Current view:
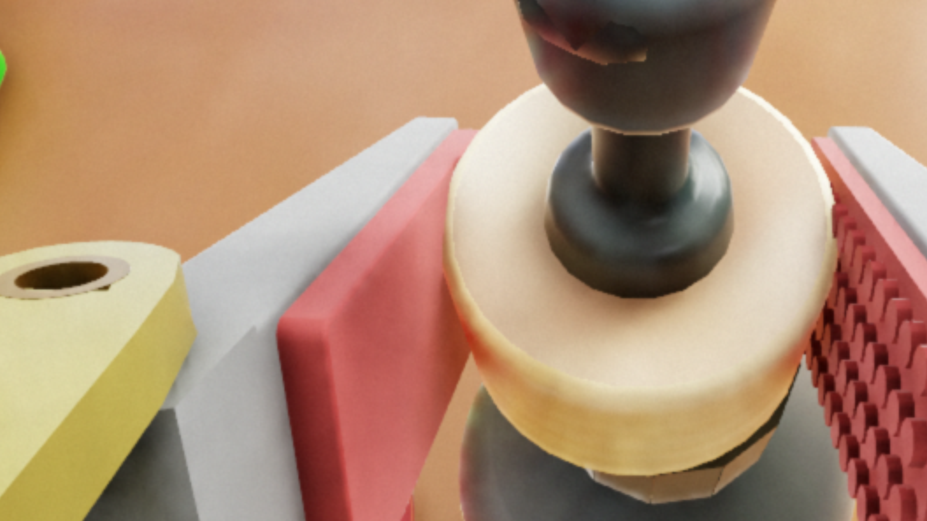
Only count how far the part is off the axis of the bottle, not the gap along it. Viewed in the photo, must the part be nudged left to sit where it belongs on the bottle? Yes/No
No

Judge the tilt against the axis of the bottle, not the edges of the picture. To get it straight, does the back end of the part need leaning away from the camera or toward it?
Toward the camera
